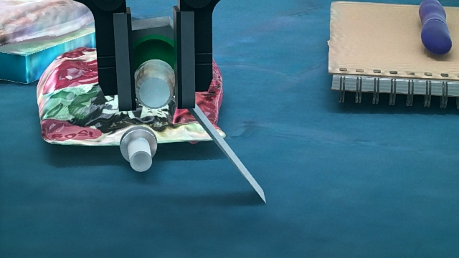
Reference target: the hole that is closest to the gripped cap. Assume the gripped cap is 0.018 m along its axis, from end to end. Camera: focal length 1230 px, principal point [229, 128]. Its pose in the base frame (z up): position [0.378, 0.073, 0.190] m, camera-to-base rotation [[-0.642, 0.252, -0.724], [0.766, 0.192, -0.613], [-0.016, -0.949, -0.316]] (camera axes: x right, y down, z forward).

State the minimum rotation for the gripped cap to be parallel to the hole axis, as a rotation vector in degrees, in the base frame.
[1, -1, 1]
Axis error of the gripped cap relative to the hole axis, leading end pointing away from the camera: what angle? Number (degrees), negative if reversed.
-1
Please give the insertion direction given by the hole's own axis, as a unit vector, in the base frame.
[-0.73, -0.69, 0.00]
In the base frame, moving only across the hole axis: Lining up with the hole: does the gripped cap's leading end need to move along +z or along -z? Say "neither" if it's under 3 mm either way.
+z
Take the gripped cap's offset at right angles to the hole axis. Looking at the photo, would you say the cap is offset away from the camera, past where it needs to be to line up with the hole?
Yes
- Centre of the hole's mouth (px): [153, 63]
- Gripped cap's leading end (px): [154, 78]
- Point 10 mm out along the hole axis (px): [153, 70]
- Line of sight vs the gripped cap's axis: 17 degrees
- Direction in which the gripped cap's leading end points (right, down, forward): [-0.05, -0.34, 0.94]
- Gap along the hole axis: 7.1 mm
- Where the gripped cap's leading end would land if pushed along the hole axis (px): [154, 73]
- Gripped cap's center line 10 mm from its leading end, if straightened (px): [154, 85]
